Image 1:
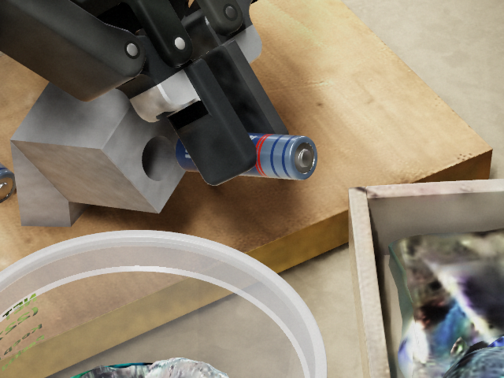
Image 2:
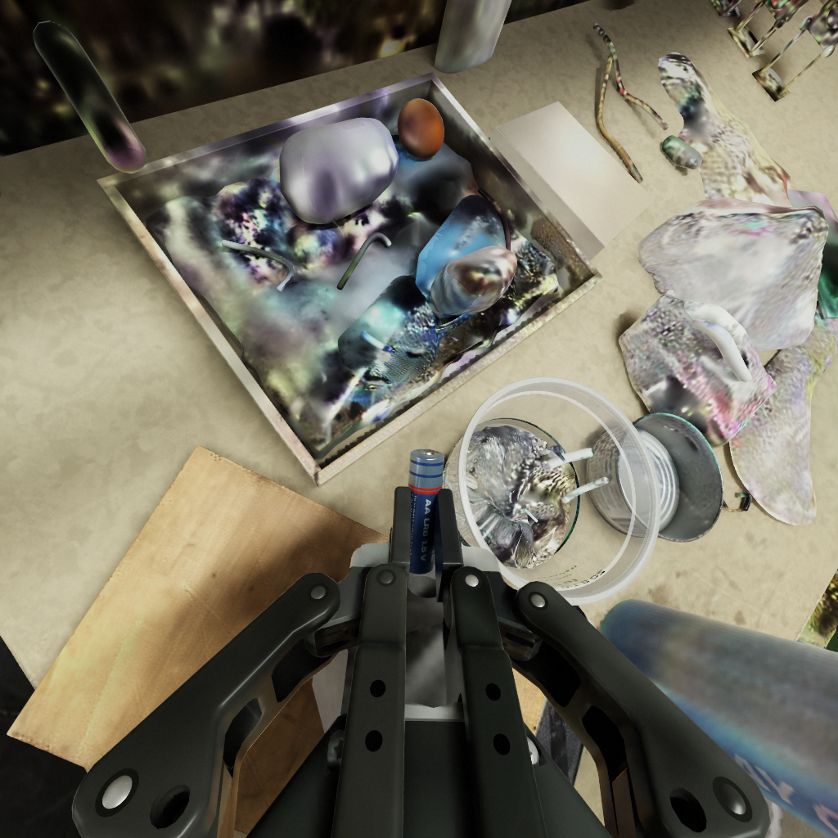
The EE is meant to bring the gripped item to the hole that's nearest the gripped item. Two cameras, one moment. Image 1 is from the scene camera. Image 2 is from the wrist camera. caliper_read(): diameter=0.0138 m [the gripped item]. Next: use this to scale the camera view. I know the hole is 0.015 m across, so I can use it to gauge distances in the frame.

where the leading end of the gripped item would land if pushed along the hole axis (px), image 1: (167, 148)
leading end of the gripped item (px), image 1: (188, 150)
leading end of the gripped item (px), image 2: (417, 565)
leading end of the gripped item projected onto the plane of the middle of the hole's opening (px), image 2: (414, 587)

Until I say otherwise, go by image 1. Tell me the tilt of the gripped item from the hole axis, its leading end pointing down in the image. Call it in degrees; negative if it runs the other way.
1
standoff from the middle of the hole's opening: 11 mm
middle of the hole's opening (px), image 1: (158, 158)
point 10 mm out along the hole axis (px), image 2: (428, 565)

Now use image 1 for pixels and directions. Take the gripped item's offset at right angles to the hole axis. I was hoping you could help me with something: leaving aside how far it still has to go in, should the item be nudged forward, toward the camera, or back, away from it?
forward

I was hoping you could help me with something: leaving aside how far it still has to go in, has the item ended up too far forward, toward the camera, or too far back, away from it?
back

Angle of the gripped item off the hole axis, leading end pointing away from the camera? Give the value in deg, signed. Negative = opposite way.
-3
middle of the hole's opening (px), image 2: (424, 586)
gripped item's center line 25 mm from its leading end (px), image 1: (245, 154)
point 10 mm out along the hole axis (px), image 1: (179, 160)
